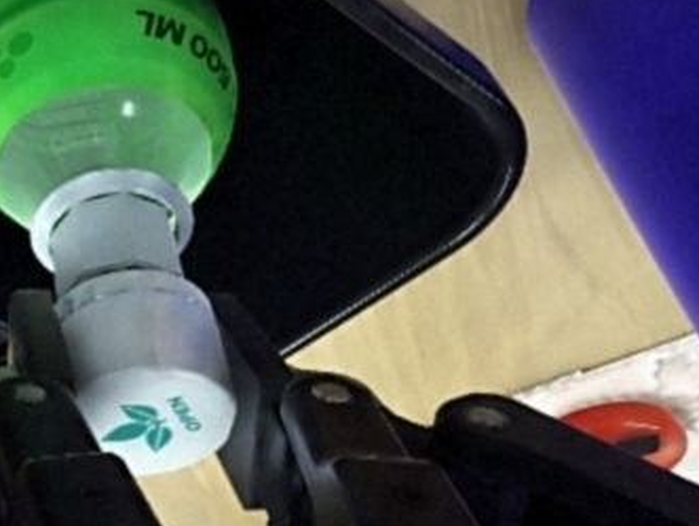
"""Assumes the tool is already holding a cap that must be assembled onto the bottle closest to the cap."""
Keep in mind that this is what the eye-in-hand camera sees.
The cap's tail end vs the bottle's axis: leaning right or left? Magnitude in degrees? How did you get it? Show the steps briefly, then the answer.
Leading end at (127, 327)
20 mm back along its center line: (145, 423)
If it were straight, that would be at (143, 425)
The difference has a component of 2.4 px right
At about 6.35 px/mm, that's 2.4 / 6.35 = 0.4 mm
Its tail end leans asin(0.4 / 20) = 1° that way, so its leading end points left
Final answer: Right, 1°
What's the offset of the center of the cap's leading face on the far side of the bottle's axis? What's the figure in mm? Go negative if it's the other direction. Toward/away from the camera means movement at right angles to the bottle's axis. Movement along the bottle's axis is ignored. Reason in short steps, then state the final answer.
Leading end at (127, 327), bottle at (123, 304)
Gap along the axis ≈ 7.7 mm
Pushed straight on, it lands at (121, 294)
Its miss has a component of 10.3 px to the near side
Scale that way ≈ 3.53 px/mm
Offset = 10.3 / 3.53 = 2.9 mm
Final answer: -2.9
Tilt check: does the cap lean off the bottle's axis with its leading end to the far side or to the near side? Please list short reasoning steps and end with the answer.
If it were straight, the cap would be seen about 52° from end-on
It's seen about 50° from end-on
Its tail end leans 52 - 50 = 2° to the near side, so its leading end points to the far side
Final answer: Far side
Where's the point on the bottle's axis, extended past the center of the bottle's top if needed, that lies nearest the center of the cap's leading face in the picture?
(129, 337)
